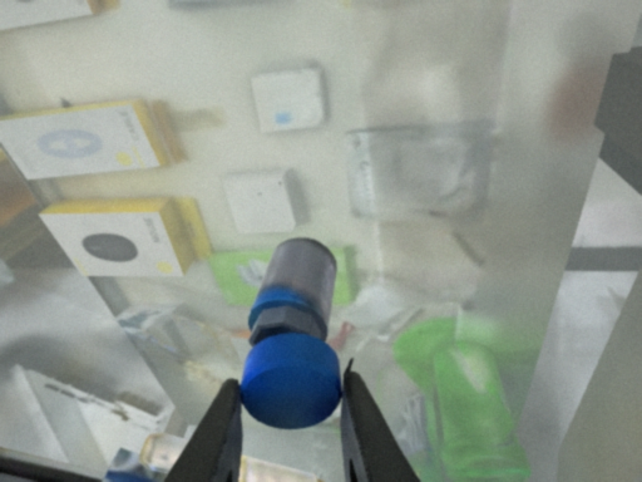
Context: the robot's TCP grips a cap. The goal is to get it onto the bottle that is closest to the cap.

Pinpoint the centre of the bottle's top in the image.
(282, 346)
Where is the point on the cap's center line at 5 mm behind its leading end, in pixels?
(291, 383)
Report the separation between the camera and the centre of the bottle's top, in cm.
11.5 cm
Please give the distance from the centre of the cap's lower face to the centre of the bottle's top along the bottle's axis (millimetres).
8.1
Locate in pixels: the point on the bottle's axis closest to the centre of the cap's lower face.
(276, 370)
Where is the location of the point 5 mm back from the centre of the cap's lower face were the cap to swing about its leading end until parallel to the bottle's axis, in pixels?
(288, 385)
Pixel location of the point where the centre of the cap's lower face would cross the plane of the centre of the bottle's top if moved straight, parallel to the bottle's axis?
(297, 344)
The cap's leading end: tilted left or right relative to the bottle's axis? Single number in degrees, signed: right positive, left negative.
-8
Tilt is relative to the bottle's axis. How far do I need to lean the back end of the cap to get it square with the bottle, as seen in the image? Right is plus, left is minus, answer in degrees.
-8°
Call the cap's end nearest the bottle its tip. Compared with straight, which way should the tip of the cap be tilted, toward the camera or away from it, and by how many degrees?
Toward the camera, 9°
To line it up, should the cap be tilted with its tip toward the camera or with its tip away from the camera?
Tilt it 9° with its tip toward the camera.
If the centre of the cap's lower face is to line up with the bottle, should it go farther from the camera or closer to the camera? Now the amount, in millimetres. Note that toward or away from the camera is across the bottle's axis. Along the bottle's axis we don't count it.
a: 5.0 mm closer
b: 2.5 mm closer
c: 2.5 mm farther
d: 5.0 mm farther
c
